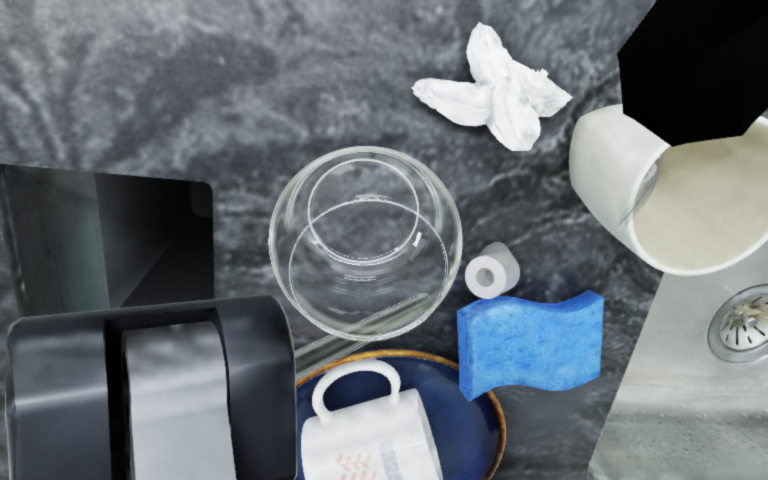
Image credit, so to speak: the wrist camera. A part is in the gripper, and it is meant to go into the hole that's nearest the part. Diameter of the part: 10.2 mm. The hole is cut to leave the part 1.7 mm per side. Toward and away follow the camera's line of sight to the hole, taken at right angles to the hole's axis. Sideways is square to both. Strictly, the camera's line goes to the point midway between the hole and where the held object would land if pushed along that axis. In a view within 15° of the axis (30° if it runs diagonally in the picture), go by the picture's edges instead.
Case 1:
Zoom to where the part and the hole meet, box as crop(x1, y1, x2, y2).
crop(370, 220, 510, 360)
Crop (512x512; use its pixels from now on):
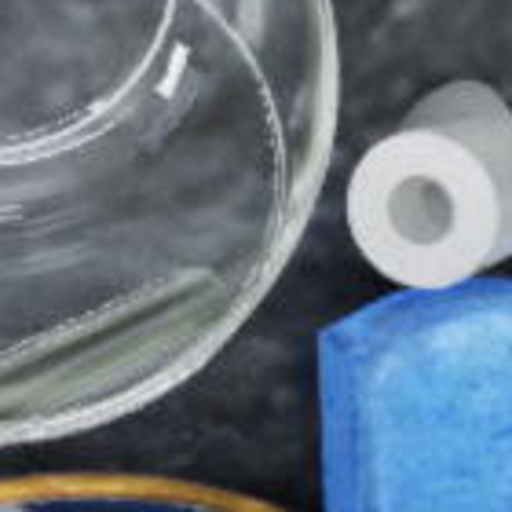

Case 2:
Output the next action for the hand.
Shift the part 1.8 mm farther from the camera. Then push it straight in.

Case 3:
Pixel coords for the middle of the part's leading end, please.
[201, 299]

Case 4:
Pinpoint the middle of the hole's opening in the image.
[420, 210]

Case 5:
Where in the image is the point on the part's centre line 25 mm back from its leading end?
[119, 339]

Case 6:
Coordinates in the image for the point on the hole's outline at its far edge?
[390, 222]

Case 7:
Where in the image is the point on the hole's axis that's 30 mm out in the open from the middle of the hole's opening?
[360, 235]

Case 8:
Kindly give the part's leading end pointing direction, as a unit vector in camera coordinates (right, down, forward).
[0.52, -0.12, 0.85]

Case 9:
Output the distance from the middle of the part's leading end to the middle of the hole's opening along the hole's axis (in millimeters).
94.4

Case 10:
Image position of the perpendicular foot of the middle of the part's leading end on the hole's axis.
[192, 305]

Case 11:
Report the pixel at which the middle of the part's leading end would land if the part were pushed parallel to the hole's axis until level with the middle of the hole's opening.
[428, 205]

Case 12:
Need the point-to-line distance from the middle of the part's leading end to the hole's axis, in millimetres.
1.8
